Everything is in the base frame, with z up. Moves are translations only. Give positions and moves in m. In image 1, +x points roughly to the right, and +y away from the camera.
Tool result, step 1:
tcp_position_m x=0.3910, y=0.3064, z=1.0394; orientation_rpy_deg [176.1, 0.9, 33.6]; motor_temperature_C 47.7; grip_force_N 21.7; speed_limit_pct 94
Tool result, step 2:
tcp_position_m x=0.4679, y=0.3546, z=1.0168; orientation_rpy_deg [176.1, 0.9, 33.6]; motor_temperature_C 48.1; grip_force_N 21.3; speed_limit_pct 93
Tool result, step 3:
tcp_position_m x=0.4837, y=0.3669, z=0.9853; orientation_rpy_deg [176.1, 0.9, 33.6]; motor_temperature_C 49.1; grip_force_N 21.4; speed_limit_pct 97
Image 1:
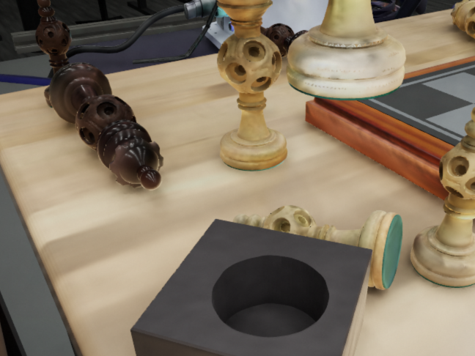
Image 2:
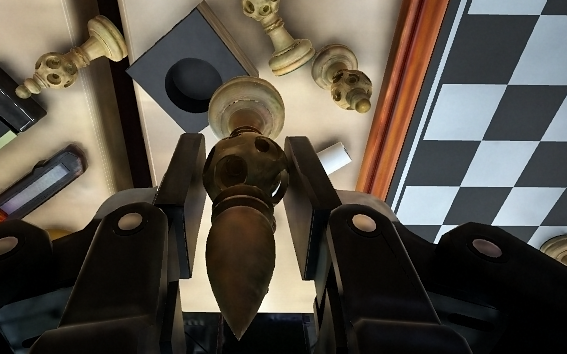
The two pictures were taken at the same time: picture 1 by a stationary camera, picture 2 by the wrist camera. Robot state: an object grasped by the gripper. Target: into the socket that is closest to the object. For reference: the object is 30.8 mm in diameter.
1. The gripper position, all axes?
x=0.4837, y=0.3669, z=0.9853

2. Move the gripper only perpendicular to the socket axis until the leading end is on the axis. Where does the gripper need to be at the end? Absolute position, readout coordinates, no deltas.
x=0.4643, y=0.3418, z=0.9853

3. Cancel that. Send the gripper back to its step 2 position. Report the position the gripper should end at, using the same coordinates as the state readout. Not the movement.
x=0.4679, y=0.3546, z=1.0168
